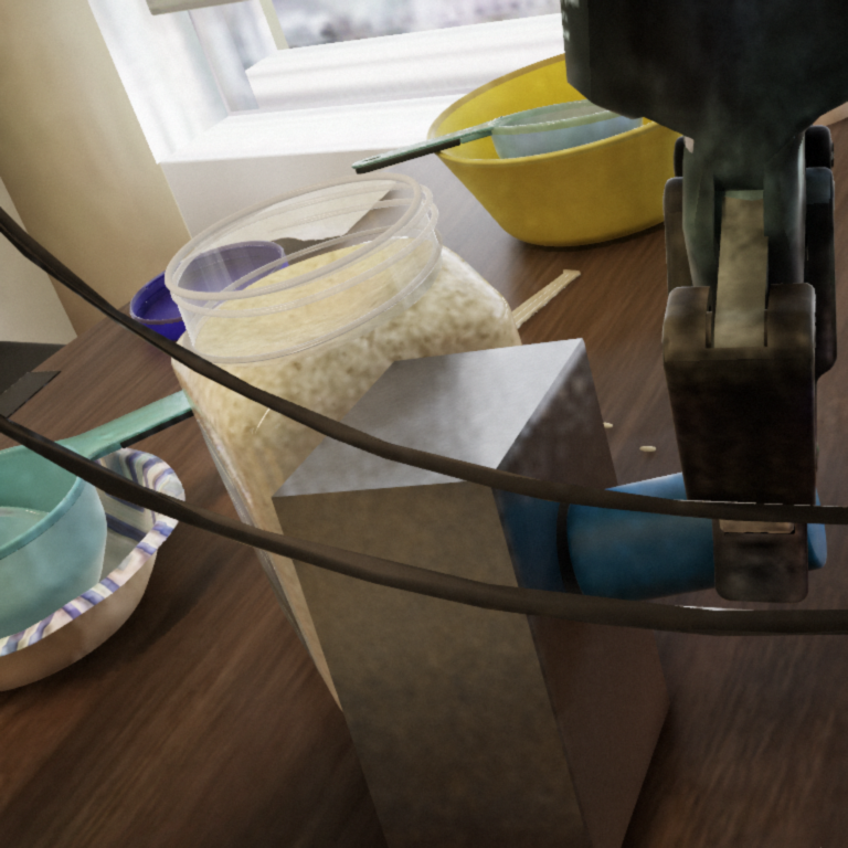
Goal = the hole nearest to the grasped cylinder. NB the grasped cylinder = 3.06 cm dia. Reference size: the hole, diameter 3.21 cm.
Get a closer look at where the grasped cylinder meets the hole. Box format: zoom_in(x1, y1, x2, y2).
zoom_in(510, 410, 790, 690)
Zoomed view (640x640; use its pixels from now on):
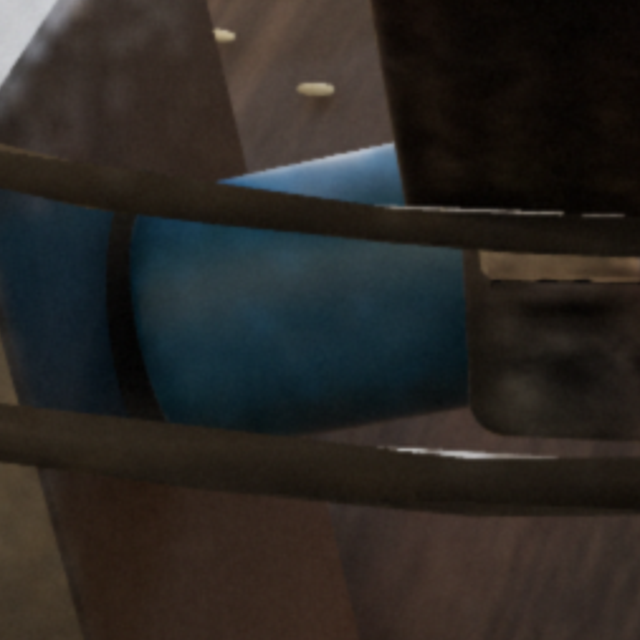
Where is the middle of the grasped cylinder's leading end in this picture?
(175, 326)
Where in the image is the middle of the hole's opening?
(154, 308)
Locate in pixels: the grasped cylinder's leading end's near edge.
(132, 328)
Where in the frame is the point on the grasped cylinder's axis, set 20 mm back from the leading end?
(342, 293)
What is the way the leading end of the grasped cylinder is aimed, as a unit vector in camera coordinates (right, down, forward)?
[-0.89, 0.22, 0.39]
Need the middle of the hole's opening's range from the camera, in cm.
39.1 cm
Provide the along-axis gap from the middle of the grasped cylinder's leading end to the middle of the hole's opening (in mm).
2
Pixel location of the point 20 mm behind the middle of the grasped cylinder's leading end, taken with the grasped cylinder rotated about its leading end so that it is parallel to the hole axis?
(344, 316)
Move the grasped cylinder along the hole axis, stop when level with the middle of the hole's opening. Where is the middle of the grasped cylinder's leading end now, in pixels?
(156, 327)
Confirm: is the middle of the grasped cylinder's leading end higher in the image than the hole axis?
no
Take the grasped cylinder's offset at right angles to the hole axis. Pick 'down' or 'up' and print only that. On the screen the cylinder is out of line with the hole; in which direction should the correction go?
up
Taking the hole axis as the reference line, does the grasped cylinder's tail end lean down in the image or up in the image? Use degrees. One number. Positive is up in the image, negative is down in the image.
7
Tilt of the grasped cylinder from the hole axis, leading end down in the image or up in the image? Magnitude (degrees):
7° down
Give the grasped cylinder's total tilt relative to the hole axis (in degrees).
7
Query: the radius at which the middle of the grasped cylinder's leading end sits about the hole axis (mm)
2
